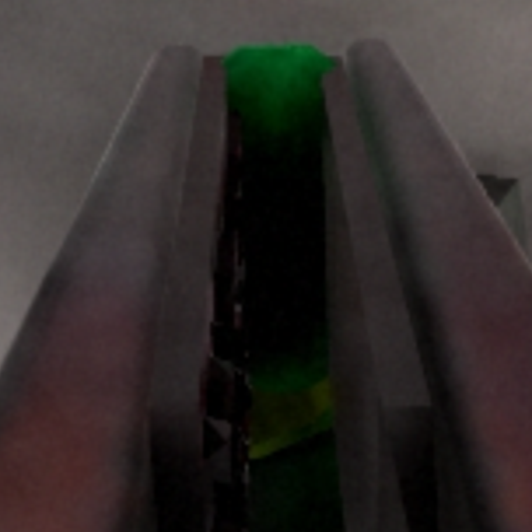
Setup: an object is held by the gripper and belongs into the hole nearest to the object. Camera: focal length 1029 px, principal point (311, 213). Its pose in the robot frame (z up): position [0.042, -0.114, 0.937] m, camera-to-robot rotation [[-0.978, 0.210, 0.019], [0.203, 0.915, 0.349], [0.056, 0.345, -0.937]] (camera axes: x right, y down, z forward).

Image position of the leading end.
(285, 379)
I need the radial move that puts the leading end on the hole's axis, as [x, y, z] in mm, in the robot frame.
[3.4, 0.0, -3.3]
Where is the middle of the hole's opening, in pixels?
(253, 393)
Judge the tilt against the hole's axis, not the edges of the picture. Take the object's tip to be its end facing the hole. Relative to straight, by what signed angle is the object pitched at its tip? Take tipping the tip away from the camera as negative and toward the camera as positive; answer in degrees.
+7°
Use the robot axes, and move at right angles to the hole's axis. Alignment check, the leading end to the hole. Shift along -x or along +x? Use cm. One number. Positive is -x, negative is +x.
-0.34
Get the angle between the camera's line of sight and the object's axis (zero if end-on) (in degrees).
69 deg
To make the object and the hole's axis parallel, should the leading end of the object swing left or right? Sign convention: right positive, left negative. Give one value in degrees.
+11
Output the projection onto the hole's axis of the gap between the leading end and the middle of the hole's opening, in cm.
0.27 cm
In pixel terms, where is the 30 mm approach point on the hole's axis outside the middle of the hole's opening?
(171, 76)
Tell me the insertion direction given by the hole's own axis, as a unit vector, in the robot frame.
[0.00, 1.00, 0.00]
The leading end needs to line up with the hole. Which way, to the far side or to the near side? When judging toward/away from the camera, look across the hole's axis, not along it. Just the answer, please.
Far side
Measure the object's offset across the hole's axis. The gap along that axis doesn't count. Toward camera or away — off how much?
3.6 mm toward the camera.
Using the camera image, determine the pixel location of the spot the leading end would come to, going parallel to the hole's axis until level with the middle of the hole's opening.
(291, 405)
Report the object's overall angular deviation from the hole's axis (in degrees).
13 deg
